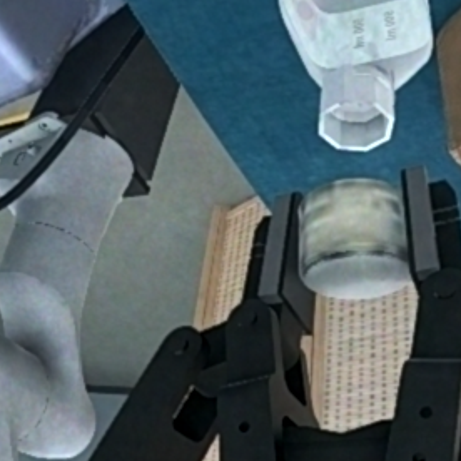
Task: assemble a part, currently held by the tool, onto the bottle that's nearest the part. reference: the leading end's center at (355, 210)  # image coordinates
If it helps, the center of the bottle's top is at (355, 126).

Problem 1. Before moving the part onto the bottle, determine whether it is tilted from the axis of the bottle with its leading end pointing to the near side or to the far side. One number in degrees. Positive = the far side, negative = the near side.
-2
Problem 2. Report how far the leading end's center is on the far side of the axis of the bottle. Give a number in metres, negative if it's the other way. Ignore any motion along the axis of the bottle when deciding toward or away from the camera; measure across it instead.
-0.0063
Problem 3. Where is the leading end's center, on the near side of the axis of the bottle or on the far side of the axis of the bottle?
near side
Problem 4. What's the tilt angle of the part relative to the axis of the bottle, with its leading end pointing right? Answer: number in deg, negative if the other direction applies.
-3
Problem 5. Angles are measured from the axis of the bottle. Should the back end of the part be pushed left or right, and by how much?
Left, 3°
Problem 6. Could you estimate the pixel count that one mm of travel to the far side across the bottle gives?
2.0
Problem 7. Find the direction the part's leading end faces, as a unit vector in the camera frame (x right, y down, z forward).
[-0.02, -0.76, 0.65]
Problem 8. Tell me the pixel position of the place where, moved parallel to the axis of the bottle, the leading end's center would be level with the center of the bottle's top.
(355, 113)
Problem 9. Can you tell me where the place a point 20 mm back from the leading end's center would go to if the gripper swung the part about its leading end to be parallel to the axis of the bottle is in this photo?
(355, 273)
